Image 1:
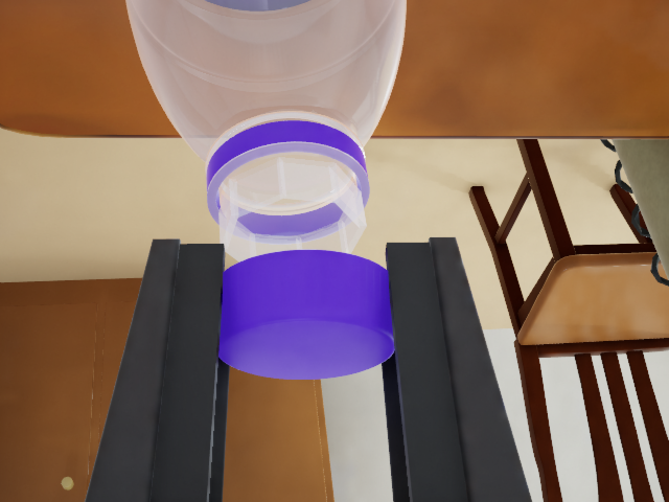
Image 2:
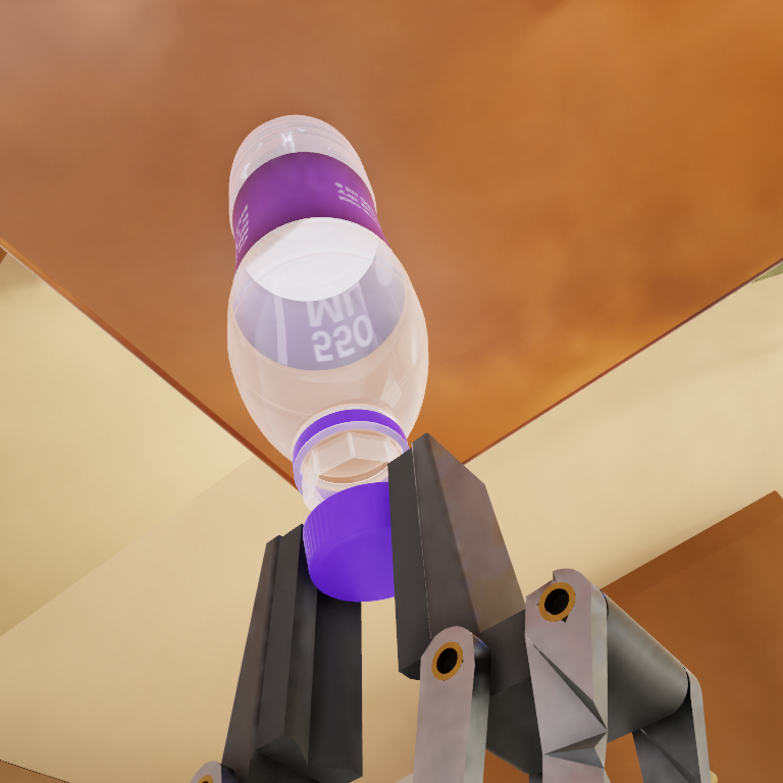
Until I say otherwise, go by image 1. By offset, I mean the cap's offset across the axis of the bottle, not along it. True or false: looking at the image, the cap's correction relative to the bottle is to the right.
False
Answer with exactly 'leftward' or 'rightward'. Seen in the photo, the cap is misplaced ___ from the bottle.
rightward
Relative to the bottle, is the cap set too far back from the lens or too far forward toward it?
Too far back from the lens, 1.0 mm.
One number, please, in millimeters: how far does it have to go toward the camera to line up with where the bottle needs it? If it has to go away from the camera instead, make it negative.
+1.0 mm
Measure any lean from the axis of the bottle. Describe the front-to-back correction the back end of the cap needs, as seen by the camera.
Leaning toward the camera
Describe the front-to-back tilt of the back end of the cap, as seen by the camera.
Leaning away from the camera
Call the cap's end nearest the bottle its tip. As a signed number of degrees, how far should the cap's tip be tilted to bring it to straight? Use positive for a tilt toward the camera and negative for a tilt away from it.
-5°
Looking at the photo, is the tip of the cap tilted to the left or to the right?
To the right.
